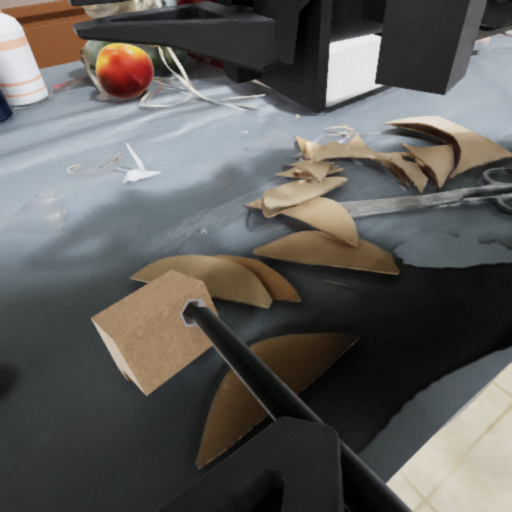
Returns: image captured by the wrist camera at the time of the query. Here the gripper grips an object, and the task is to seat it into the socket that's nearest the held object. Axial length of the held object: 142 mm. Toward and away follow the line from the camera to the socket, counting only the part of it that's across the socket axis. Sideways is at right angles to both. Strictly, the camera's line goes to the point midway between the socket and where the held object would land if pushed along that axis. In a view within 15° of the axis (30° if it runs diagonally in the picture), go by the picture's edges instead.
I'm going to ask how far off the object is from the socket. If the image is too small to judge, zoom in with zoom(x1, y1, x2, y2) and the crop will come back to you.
zoom(130, 260, 250, 380)
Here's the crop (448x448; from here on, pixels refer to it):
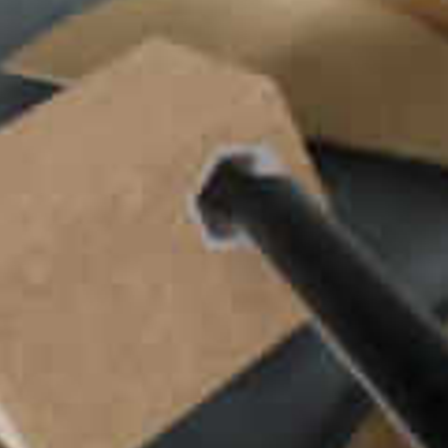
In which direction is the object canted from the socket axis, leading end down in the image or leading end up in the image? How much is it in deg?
9 degrees up
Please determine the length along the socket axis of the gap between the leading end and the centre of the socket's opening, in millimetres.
13.0
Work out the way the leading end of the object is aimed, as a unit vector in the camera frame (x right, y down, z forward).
[-0.45, -0.22, 0.87]
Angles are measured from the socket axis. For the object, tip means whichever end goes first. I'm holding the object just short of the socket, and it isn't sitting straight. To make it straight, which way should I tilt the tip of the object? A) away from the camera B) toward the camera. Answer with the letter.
B
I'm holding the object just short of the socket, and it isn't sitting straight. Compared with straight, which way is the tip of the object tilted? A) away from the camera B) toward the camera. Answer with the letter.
A
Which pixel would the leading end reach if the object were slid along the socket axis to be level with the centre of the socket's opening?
(212, 177)
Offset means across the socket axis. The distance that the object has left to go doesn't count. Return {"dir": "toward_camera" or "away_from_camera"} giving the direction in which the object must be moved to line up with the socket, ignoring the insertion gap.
{"dir": "away_from_camera"}
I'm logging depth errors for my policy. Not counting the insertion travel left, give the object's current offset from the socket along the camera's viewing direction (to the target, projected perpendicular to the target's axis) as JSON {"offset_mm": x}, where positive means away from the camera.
{"offset_mm": -4.8}
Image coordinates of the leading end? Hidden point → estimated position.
(265, 205)
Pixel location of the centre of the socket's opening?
(240, 196)
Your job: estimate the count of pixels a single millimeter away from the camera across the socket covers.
6.8
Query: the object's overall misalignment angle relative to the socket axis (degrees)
12
